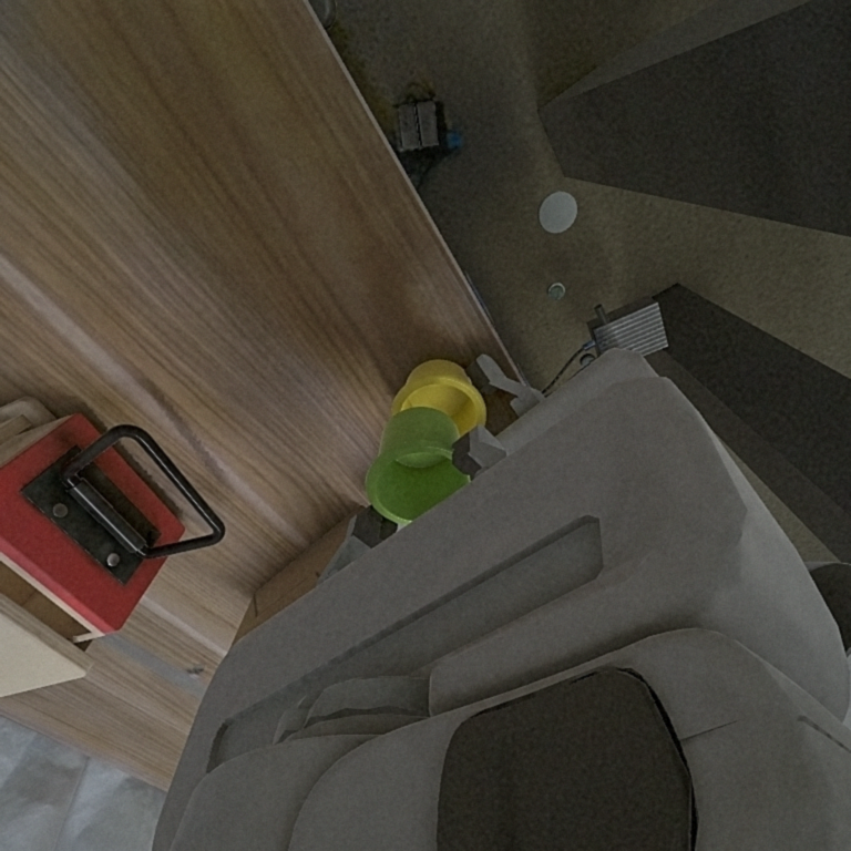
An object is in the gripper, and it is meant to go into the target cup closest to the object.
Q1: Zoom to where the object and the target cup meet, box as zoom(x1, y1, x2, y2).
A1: zoom(330, 350, 520, 540)
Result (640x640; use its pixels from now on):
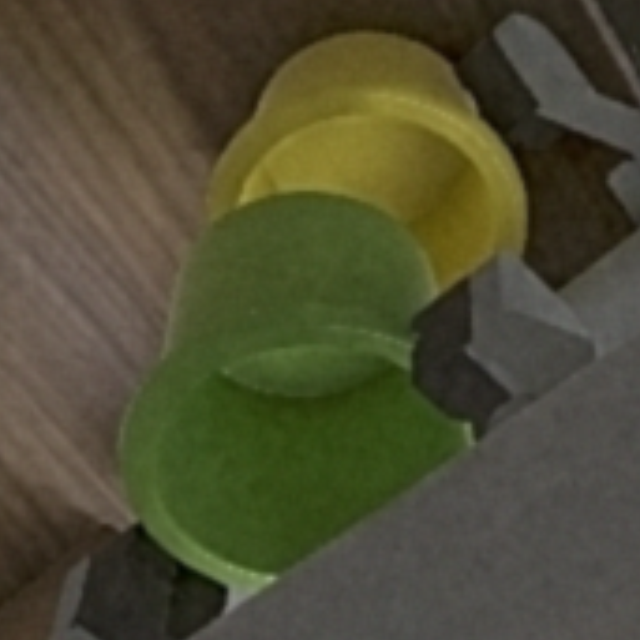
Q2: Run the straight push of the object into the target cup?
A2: No. Tilt the object's rear end 3 deg to the left and 3 deg toward the viewer, pivoting on its leading end. Shift the object 9.4 mm to the right and 5.5 mm away from the viewer. Then guide it straight in.
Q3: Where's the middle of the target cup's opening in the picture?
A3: (365, 232)
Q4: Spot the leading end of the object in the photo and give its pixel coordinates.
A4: (305, 298)
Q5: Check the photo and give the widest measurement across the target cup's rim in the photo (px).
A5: 261 px
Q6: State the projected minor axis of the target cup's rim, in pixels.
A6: 223 px
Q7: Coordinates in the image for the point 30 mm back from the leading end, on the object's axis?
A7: (310, 432)
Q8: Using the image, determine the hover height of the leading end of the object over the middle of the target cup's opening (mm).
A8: 29.1 mm
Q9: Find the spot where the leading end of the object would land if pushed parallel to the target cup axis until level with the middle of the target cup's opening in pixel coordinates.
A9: (311, 202)
